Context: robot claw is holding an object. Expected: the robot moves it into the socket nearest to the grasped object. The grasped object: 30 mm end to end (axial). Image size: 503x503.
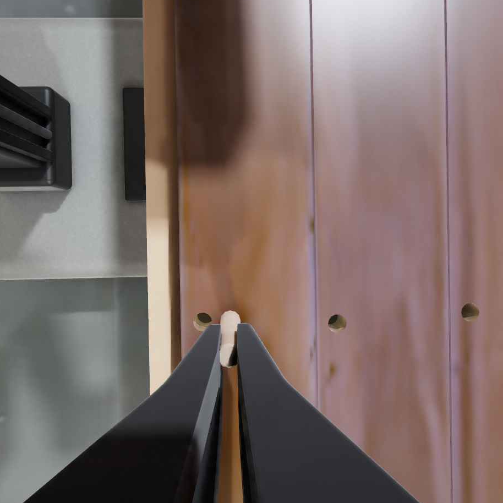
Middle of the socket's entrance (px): (202, 322)
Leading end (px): (230, 319)
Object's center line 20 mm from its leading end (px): (229, 341)
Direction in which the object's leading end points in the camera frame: [-0.05, -0.10, 0.99]
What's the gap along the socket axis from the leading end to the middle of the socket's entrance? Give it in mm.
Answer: Unclear from nearly end-on: roughly 0 to 7 mm. A look from the side would settle it.
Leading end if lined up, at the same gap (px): (201, 323)
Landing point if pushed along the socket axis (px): (230, 317)
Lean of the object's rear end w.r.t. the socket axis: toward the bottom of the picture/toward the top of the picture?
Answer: Down
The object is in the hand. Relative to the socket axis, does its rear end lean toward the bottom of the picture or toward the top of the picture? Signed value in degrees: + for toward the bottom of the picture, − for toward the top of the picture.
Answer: +4.9
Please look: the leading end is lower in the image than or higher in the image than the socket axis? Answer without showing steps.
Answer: Higher
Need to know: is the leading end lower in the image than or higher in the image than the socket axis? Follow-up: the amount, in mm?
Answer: 1 mm higher
